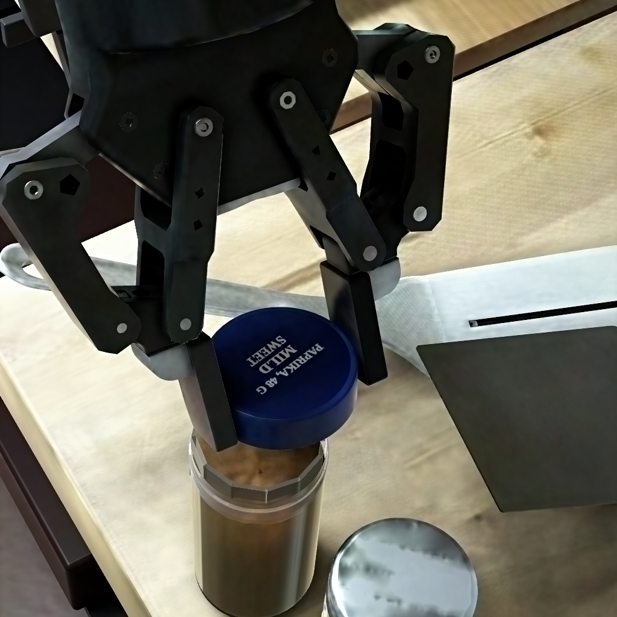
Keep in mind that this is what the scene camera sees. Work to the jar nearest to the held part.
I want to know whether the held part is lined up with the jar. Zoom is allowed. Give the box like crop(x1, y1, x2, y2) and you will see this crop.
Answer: crop(140, 270, 430, 560)
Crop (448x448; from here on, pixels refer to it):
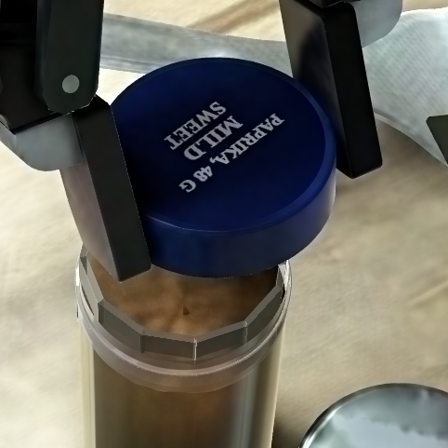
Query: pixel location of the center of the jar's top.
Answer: x=185, y=249
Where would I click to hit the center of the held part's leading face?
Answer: x=216, y=184
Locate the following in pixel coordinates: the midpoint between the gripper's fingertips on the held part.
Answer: x=233, y=216
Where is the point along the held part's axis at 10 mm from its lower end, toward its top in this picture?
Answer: x=216, y=152
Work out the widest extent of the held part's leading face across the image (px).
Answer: 238
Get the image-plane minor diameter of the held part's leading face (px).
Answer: 180
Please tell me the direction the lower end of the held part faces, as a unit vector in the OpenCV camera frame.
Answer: [-0.02, 0.70, 0.72]
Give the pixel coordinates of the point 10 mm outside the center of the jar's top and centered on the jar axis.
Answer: x=186, y=223
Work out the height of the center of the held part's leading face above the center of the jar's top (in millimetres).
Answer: 6.9
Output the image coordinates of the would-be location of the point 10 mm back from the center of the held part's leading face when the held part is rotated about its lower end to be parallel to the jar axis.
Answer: x=218, y=158
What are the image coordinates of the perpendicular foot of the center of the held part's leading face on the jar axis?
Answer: x=186, y=231
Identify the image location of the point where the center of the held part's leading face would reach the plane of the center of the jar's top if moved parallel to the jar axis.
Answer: x=215, y=202
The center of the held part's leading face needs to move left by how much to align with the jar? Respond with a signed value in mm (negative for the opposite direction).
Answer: 5.4
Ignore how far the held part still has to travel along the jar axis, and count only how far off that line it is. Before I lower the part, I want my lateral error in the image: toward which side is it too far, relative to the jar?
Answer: The right.
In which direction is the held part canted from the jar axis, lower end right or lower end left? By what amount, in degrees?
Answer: 3 degrees right
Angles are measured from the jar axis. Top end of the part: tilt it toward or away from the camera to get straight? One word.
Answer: toward
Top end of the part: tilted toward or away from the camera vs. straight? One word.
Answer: away
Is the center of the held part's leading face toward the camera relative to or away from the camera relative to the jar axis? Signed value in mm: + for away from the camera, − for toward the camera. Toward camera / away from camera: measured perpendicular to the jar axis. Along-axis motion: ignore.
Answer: 11.4
